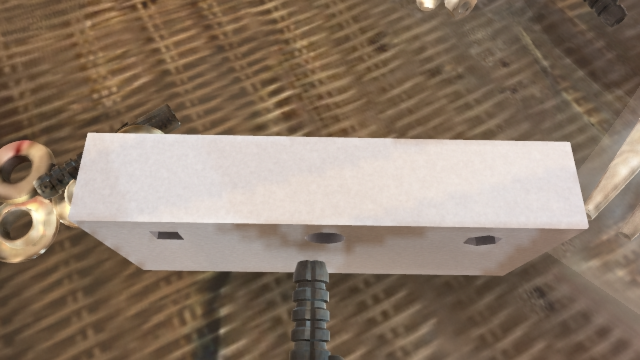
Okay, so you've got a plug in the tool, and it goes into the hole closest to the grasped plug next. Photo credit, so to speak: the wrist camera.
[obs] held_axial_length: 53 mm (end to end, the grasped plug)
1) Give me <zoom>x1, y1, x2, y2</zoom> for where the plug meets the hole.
<zoom>220, 190, 390, 360</zoom>
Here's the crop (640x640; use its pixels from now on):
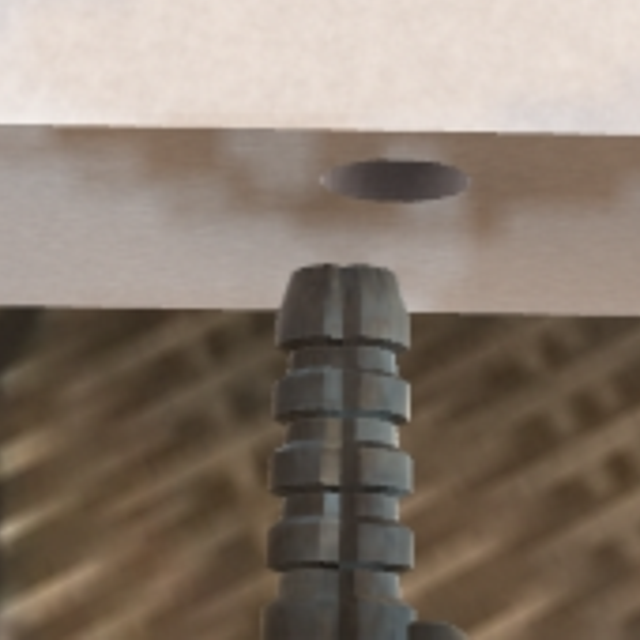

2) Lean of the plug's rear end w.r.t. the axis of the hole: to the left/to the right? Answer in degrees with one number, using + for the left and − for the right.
0

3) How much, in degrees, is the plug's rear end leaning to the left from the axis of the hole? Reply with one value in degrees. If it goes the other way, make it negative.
0
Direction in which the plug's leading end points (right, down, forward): [0.01, -0.91, 0.41]
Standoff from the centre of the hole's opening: 6 mm
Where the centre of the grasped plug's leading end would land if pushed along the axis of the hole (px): (345, 192)

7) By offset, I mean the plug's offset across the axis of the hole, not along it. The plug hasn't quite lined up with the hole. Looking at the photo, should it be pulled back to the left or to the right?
It should be pulled back to the right.
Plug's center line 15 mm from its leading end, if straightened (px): (339, 502)
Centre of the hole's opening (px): (396, 181)
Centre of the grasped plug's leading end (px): (343, 272)

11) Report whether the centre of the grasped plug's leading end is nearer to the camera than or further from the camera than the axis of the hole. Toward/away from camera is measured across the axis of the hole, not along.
Further

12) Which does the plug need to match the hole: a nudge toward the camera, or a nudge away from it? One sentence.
It needs a nudge toward the camera.
